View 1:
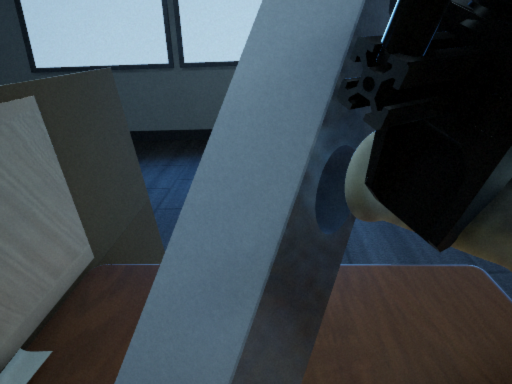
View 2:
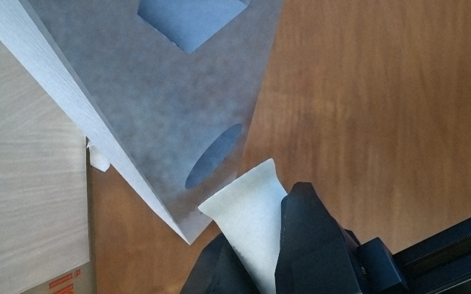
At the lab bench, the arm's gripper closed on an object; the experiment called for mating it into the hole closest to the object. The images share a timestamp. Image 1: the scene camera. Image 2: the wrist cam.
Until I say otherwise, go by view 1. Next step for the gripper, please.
Tilt the object's tail end 4 deg up in the image and 16 deg farther from the camera, pivoting on its leading end. Move the object 7.2 mm down in the image and 2.5 mm farther from the camera. Then guide it straight in.
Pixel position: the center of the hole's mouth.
[338, 190]
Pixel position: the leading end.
[377, 175]
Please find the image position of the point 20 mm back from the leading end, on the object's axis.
[436, 192]
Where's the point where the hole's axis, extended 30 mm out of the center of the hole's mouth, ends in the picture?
[430, 211]
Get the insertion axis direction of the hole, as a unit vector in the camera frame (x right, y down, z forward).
[-0.78, -0.21, 0.60]
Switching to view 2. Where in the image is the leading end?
[235, 182]
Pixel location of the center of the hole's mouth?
[214, 156]
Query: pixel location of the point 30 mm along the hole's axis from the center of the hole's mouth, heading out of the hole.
[278, 210]
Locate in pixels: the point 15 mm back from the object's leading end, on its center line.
[260, 220]
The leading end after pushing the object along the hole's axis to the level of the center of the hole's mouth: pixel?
[206, 158]
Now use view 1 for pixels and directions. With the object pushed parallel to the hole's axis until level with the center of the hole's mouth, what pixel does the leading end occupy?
[340, 168]
